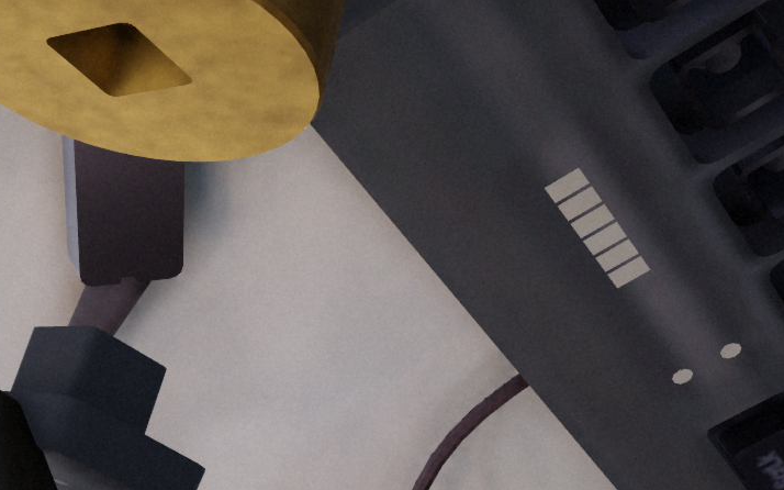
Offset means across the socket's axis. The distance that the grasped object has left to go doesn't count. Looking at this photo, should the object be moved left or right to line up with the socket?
It should be moved left.
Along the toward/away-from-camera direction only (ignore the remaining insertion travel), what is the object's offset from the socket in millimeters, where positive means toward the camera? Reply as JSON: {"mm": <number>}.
{"mm": -3.2}
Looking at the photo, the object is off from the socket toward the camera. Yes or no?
No
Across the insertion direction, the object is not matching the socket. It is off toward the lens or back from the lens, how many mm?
Back from the lens, 3.2 mm.
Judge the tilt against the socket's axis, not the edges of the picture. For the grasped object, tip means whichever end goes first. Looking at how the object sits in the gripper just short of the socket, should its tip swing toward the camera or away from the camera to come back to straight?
Its tip should swing 4° away from the camera.
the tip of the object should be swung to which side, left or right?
left
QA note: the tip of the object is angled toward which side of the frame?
Right
